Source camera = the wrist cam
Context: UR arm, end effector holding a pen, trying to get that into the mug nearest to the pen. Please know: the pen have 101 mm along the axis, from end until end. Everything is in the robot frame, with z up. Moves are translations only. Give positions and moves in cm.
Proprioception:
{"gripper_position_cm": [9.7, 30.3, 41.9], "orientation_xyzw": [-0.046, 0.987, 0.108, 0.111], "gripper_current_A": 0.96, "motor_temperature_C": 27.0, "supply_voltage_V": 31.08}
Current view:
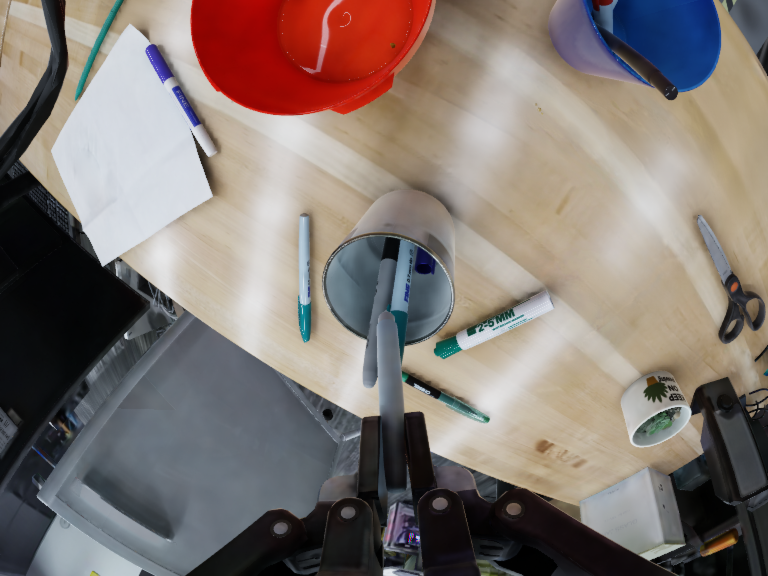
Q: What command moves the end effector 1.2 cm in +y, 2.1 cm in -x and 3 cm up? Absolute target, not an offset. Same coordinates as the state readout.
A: [7.6, 31.5, 44.9]
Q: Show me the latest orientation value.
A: [-0.046, 0.987, 0.108, 0.111]
